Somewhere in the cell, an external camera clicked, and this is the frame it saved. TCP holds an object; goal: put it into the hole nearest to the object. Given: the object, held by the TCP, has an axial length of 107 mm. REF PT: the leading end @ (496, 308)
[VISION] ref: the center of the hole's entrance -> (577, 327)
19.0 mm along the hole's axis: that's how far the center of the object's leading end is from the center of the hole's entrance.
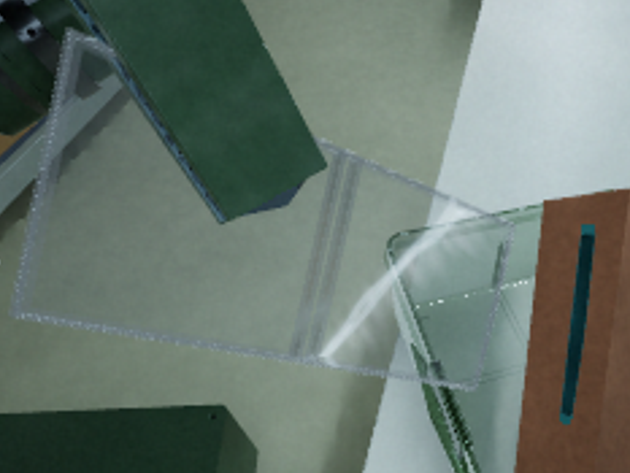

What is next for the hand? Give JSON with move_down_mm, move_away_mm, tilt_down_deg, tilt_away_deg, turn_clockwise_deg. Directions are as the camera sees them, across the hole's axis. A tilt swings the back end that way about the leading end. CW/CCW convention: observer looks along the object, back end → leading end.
{"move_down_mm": 4.5, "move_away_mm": -14.5, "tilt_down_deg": 10, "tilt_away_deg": 1, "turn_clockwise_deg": 0}

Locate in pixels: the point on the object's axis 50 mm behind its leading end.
(342, 262)

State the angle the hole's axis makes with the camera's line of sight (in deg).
39°

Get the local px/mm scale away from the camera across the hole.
2.8

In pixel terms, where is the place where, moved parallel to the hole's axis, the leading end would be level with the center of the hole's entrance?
(541, 311)

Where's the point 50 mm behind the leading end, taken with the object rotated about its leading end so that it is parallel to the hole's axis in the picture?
(337, 299)
